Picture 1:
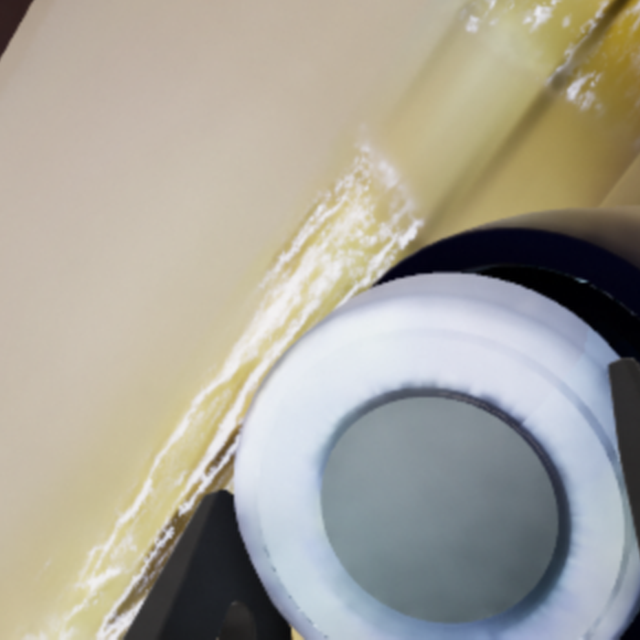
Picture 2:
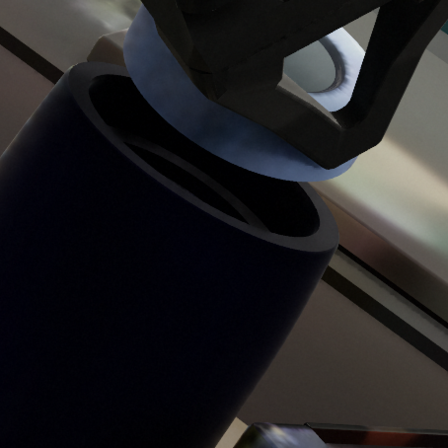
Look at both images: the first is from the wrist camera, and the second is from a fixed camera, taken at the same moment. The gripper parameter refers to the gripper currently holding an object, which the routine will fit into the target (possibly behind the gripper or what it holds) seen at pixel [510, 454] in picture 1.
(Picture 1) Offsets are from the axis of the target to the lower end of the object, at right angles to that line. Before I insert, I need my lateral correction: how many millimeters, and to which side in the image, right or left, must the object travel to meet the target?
3.0 mm, right
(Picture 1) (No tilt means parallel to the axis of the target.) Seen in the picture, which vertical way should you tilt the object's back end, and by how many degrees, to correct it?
Up, 9.2°
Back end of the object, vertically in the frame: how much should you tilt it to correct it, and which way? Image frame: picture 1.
9.2°, up
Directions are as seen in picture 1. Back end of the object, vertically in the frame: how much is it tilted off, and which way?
9.2°, down
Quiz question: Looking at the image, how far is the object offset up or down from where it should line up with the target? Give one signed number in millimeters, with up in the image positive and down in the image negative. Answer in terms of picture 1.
+1.3 mm
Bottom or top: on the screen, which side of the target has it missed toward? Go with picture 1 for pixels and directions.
top
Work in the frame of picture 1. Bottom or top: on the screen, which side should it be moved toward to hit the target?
bottom
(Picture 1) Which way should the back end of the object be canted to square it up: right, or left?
It should be canted left.
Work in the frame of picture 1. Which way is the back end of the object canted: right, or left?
It's canted right.
